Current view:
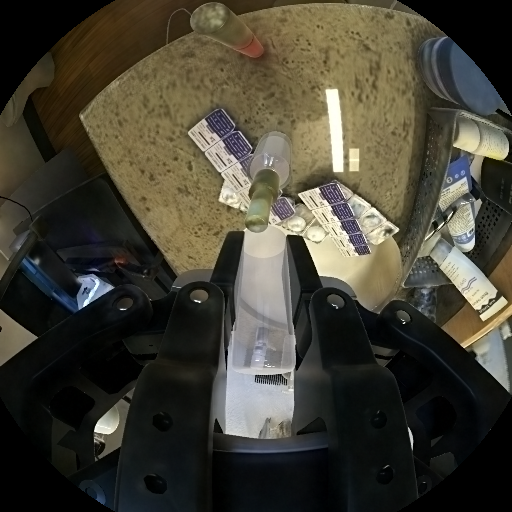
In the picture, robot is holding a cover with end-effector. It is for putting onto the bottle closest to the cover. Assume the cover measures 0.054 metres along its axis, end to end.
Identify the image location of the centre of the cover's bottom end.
(263, 242)
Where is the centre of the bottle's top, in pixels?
(255, 225)
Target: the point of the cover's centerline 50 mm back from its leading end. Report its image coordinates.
(263, 358)
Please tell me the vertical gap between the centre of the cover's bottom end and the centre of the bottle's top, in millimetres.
14.0 mm
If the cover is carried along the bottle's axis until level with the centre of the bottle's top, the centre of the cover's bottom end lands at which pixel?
(267, 222)
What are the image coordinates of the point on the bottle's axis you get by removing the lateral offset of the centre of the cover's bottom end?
(250, 244)
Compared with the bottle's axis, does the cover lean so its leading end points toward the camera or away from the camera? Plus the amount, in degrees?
Away, 1°
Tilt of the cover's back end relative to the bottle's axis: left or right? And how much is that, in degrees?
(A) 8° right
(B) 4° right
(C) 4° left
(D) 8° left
A
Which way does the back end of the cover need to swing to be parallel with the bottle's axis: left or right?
Left
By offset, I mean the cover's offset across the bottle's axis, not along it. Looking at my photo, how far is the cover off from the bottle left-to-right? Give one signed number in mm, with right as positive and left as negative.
+5.2 mm
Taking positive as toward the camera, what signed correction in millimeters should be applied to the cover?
-3.2 mm
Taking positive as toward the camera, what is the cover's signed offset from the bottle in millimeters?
+3.2 mm
